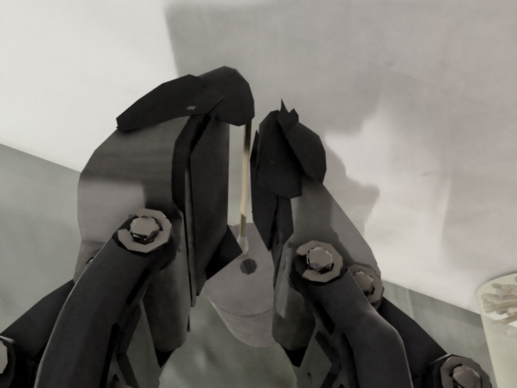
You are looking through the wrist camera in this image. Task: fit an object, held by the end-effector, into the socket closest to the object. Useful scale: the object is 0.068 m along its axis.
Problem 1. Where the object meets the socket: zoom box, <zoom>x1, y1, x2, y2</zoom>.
<zoom>170, 180, 300, 310</zoom>
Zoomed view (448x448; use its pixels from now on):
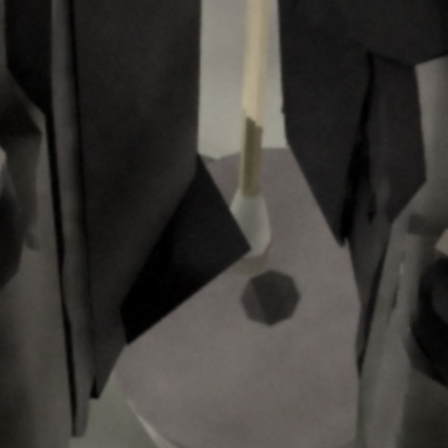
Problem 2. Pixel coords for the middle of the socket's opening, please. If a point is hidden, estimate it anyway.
(270, 297)
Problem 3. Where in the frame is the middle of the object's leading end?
(245, 265)
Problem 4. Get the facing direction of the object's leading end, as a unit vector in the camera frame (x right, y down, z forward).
[-0.06, 0.68, 0.73]
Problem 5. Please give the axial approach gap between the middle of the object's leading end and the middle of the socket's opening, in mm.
17 mm
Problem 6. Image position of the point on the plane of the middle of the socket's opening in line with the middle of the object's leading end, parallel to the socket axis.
(268, 323)
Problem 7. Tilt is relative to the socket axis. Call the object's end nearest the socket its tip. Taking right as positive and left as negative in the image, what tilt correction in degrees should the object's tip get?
13.7°
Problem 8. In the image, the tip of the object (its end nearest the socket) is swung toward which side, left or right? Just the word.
left
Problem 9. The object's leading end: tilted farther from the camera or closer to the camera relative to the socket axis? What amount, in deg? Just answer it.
closer, 8.5°
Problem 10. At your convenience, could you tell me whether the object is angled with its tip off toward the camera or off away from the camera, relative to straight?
Toward
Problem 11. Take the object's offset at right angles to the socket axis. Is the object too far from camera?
No
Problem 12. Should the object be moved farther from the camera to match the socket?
Yes
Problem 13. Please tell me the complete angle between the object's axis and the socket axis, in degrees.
16.1°
